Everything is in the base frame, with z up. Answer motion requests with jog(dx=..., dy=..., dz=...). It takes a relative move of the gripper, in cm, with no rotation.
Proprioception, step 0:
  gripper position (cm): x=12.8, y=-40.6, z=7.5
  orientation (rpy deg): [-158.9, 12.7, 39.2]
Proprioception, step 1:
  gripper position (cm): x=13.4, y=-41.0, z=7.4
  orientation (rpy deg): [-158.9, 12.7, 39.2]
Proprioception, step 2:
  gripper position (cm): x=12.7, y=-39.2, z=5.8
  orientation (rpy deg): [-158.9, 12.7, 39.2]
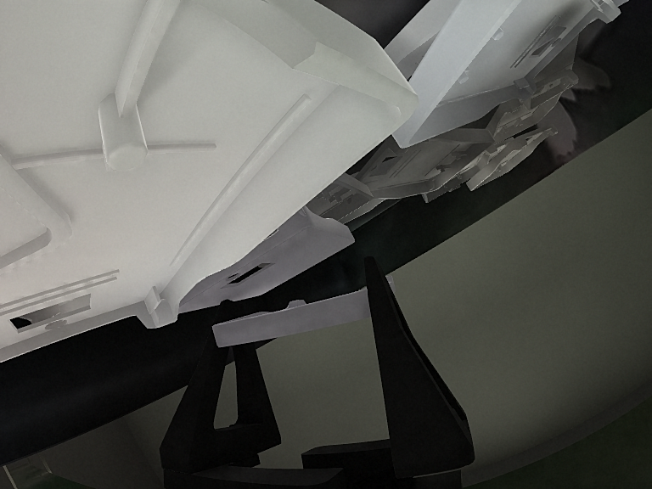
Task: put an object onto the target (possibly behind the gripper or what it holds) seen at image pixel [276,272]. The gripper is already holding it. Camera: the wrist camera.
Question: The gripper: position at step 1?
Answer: x=13.4, y=-41.0, z=7.4

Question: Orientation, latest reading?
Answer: [-158.9, 12.7, 39.2]

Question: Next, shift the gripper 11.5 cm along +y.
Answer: jog(dx=0.0, dy=11.5, dz=0.0)
